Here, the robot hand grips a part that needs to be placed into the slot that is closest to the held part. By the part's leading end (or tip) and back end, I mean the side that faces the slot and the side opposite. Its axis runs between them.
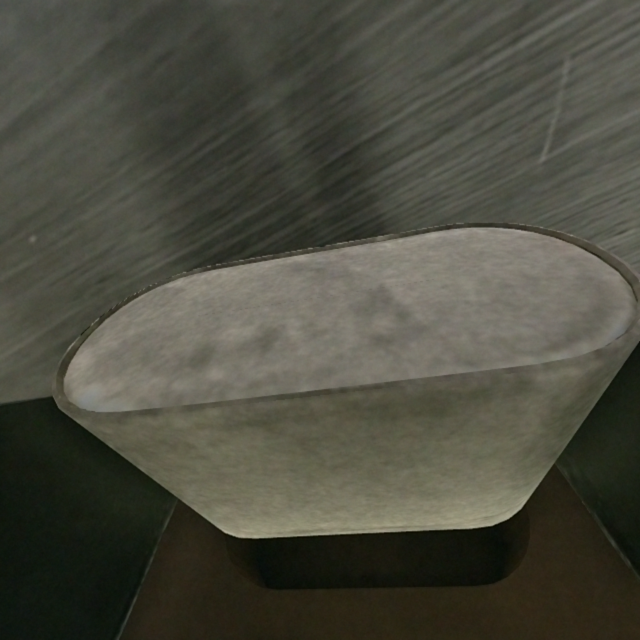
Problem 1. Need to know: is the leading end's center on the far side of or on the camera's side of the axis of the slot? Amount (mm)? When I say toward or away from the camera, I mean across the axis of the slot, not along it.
3.2 mm to the far side
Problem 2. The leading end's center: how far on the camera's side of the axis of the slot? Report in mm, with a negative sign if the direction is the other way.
-3.2
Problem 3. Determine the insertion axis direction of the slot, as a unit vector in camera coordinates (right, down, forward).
[0.19, 0.77, 0.61]
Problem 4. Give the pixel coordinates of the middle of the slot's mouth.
(363, 496)
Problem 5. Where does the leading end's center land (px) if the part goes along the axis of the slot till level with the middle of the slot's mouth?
(360, 483)
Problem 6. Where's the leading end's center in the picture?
(352, 449)
